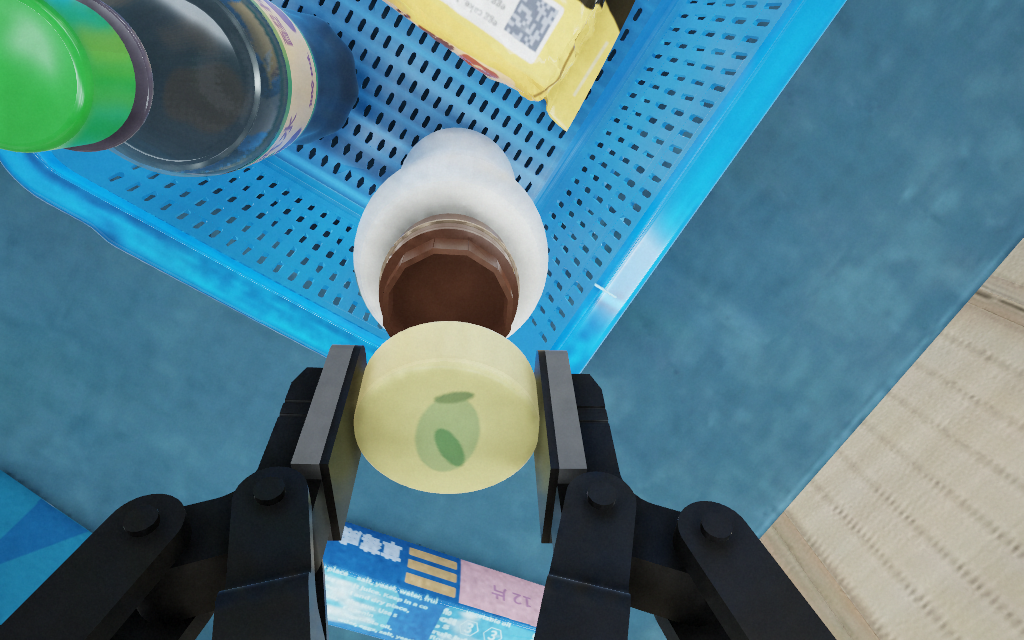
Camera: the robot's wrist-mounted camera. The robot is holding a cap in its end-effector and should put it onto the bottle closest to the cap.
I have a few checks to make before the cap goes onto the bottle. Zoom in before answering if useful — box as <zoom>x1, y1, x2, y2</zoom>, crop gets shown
<zoom>270, 160, 630, 520</zoom>
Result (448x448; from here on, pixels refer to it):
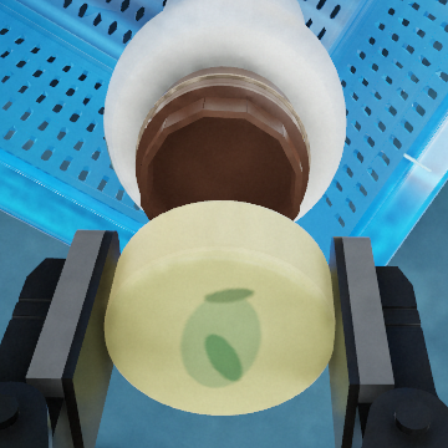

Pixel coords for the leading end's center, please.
(224, 283)

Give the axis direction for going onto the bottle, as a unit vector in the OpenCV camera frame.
[-0.07, -0.34, 0.94]

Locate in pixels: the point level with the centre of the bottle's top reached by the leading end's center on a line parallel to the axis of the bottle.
(226, 237)

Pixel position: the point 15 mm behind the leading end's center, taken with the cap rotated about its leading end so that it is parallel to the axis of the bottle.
(222, 322)

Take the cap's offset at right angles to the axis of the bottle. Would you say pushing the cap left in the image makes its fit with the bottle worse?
No

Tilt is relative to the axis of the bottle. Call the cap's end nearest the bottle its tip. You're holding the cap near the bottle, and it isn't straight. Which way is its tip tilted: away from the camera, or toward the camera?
toward

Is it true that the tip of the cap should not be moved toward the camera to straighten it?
Yes

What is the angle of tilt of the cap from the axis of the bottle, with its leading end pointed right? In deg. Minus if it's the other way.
0

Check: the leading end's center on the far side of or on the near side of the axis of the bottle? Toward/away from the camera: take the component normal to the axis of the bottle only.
far side

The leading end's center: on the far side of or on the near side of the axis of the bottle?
far side
